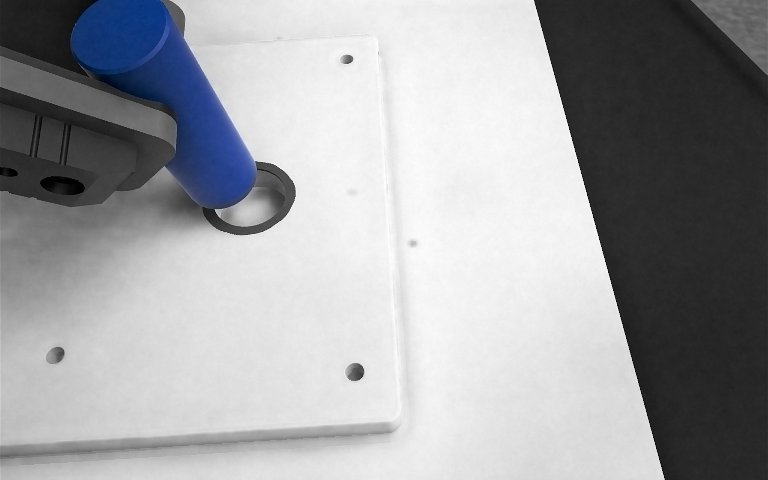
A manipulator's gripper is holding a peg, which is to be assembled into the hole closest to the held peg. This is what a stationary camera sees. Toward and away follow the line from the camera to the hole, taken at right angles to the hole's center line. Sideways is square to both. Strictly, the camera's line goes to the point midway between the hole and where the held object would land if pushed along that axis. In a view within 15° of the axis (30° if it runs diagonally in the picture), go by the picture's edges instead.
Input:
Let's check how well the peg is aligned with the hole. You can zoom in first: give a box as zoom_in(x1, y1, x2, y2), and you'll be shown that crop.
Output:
zoom_in(60, 0, 410, 350)
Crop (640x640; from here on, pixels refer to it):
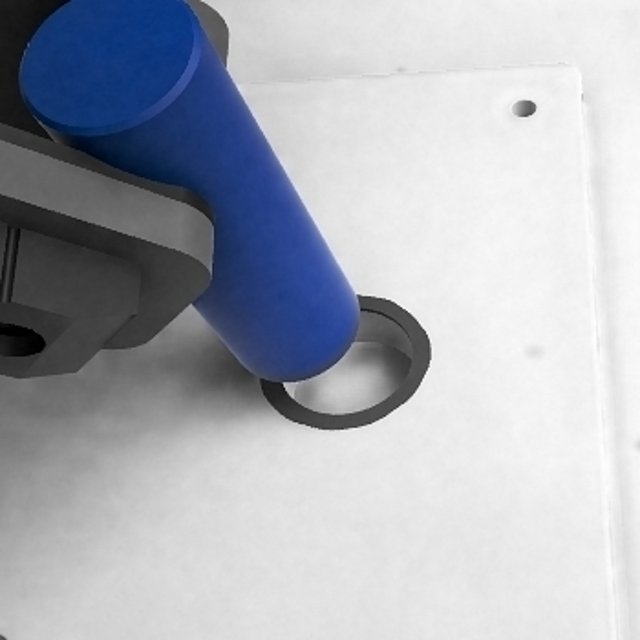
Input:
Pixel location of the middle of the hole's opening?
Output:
(346, 359)
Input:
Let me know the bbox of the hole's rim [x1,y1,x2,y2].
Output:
[280, 307, 412, 414]
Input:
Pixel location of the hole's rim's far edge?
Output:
(328, 311)
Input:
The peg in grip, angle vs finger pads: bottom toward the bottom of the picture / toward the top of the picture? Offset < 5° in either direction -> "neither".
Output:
neither
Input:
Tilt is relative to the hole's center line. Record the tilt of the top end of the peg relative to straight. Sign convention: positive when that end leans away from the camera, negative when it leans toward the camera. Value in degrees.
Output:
-8.4°
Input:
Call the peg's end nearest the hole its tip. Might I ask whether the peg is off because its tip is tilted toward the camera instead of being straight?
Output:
No
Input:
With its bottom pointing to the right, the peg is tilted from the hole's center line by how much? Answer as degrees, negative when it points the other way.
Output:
+7.5
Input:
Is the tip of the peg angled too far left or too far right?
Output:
Too far right
